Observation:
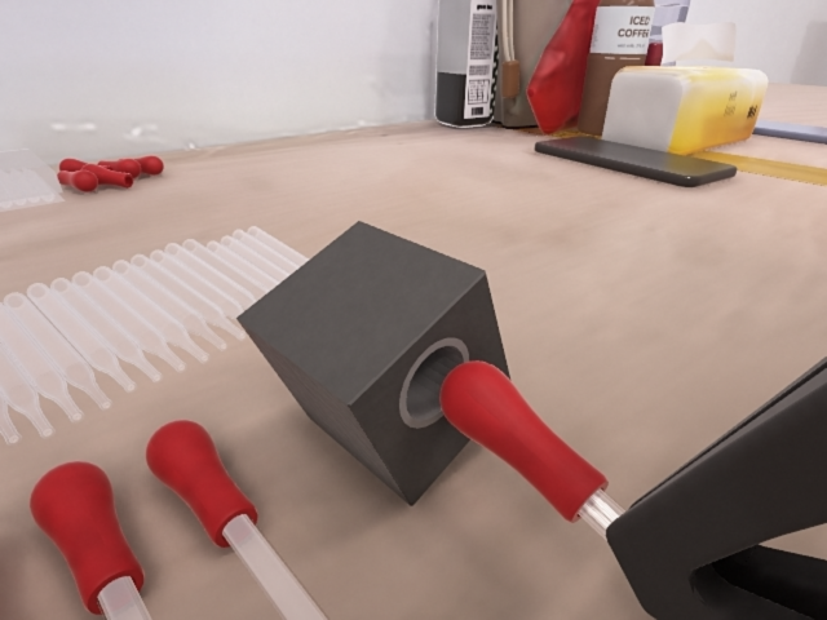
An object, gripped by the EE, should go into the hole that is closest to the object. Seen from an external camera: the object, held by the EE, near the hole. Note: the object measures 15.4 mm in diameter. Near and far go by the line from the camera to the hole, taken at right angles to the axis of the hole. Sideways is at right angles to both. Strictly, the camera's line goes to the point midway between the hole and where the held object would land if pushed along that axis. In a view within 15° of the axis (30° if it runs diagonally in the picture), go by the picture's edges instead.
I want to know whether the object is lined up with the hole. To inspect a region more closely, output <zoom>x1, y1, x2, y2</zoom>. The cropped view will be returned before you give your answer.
<zoom>340, 270, 690, 620</zoom>
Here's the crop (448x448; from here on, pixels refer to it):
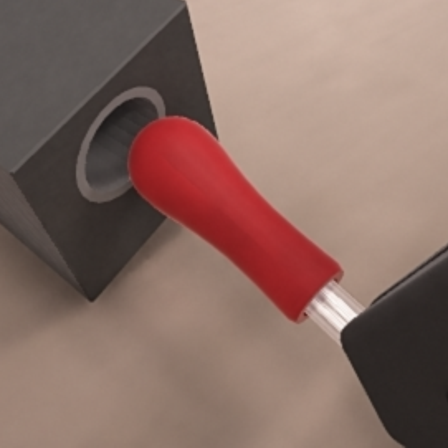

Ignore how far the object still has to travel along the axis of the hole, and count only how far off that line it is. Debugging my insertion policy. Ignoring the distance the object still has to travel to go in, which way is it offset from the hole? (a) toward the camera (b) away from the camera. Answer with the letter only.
b

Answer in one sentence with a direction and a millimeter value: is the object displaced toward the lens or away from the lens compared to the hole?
It is displaced 1.7 mm away from the lens.

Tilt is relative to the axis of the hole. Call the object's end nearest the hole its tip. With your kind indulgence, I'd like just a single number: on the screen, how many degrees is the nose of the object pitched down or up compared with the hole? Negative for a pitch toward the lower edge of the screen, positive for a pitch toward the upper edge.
+10.7°

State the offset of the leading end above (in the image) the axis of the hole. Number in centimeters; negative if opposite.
0.33

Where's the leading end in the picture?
(143, 135)

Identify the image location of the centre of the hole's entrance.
(123, 145)

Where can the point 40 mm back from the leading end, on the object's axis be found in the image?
(334, 310)

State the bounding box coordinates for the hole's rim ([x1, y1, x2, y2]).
[84, 97, 158, 192]

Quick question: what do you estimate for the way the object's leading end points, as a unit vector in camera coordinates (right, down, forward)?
[-0.61, -0.53, 0.58]

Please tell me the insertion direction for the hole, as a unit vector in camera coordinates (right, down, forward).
[-0.69, -0.35, 0.63]

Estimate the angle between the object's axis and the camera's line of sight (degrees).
62.4°

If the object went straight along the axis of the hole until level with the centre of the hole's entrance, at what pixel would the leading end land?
(138, 131)

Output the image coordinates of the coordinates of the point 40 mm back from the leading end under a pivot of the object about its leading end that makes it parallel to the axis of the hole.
(361, 263)

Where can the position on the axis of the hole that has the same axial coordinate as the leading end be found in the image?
(129, 149)
